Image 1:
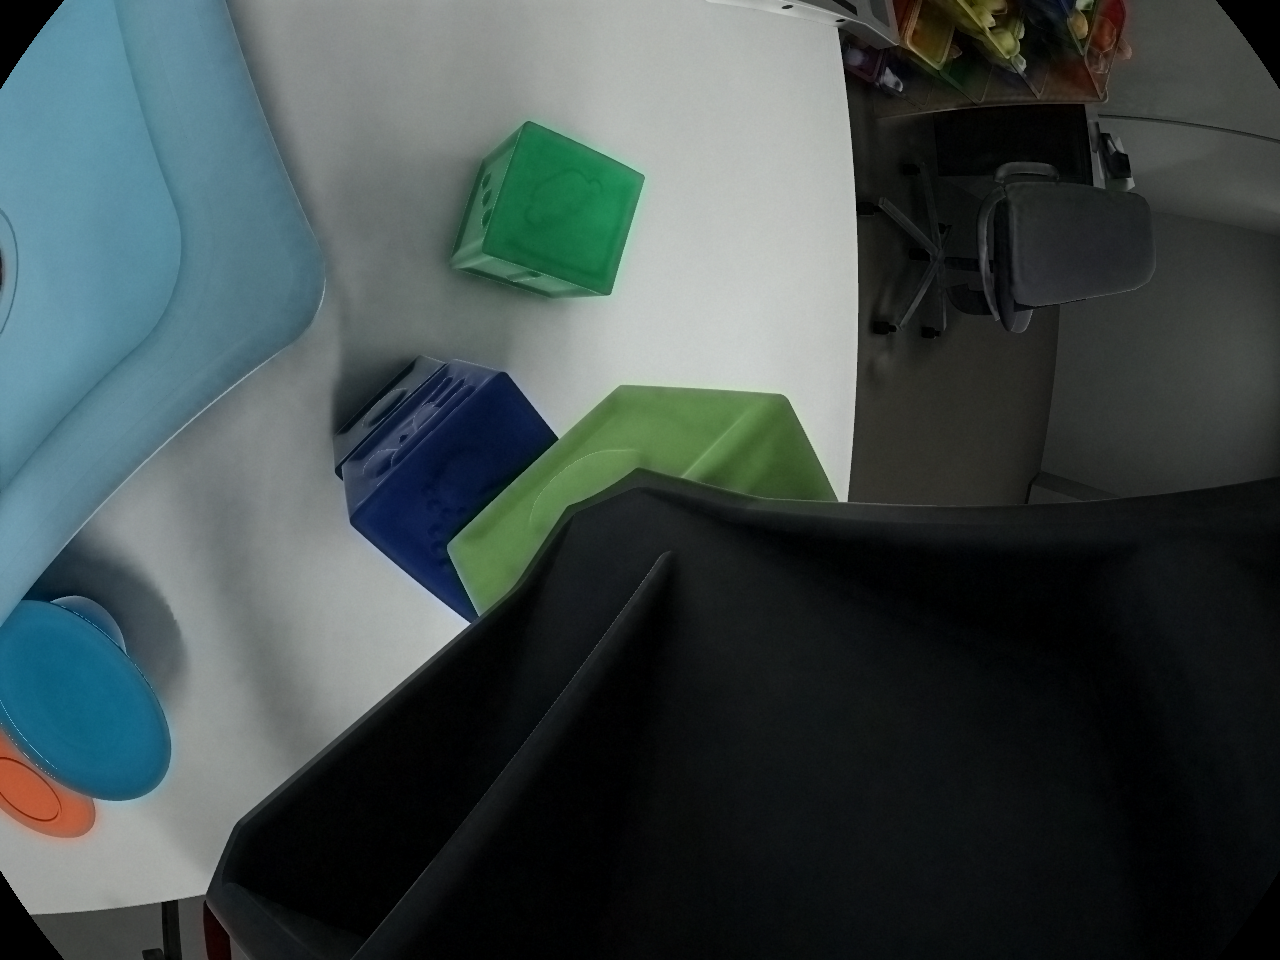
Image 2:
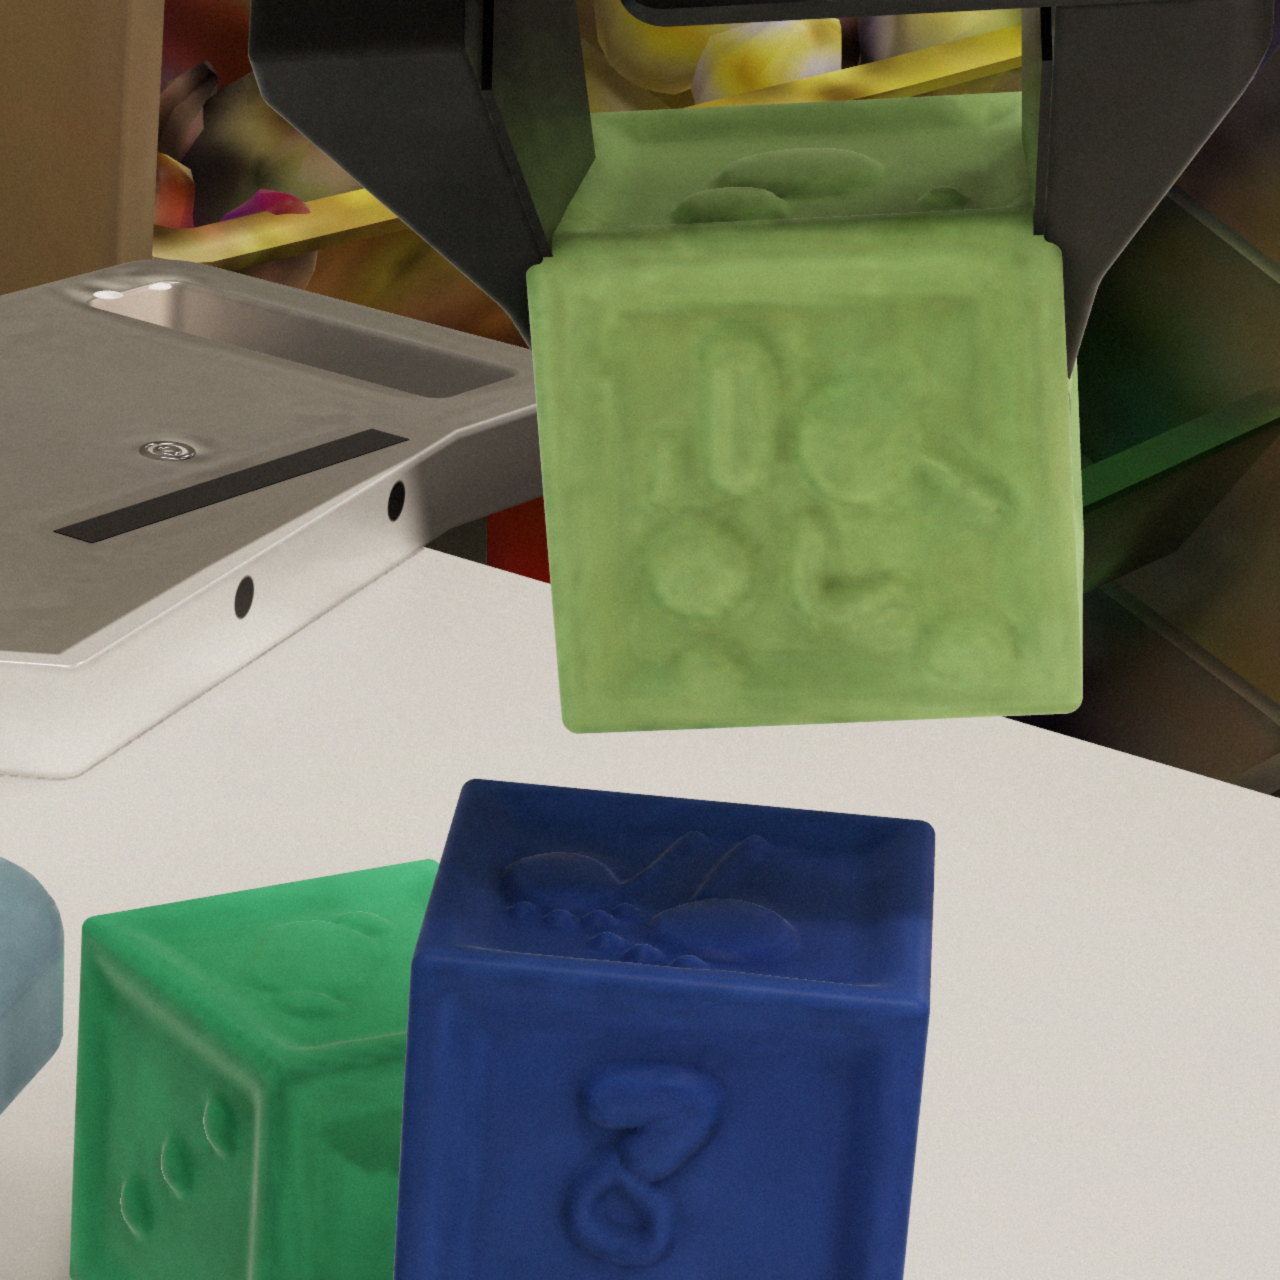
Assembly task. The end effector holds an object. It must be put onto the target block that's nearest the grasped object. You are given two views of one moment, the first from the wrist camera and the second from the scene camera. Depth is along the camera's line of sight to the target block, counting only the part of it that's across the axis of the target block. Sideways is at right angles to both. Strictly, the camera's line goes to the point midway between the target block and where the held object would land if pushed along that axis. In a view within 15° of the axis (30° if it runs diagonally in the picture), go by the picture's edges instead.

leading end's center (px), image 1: [604, 541]
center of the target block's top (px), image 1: [492, 515]
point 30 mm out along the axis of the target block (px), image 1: [539, 561]
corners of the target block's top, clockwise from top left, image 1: [346, 523], [505, 367], [615, 507], [487, 639]
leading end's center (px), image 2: [834, 640]
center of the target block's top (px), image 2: [685, 883]
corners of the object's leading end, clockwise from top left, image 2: [609, 567], [1083, 549], [1083, 720], [561, 739]
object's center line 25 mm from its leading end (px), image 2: [820, 419]
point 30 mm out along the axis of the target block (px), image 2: [706, 619]
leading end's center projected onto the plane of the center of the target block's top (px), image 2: [815, 846]
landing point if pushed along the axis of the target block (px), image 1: [560, 509]

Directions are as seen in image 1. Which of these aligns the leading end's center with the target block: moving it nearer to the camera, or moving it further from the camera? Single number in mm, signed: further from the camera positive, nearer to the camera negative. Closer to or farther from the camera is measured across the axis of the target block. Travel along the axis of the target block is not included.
-15

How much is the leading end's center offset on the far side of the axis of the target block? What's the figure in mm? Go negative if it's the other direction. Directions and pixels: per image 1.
+15

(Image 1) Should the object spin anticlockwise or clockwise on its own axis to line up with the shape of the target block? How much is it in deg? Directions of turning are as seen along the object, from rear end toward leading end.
1 degree anticlockwise

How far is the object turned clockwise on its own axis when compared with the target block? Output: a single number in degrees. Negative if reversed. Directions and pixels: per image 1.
+1

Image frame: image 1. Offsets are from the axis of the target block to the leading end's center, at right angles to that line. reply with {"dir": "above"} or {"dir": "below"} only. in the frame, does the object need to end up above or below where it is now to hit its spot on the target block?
{"dir": "below"}

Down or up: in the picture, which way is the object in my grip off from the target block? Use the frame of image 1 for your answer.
up

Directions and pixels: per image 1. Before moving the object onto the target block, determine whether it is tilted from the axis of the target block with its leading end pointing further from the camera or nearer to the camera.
further

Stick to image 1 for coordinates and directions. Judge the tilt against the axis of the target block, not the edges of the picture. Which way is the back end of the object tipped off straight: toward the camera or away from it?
The back end is tipped toward the camera.
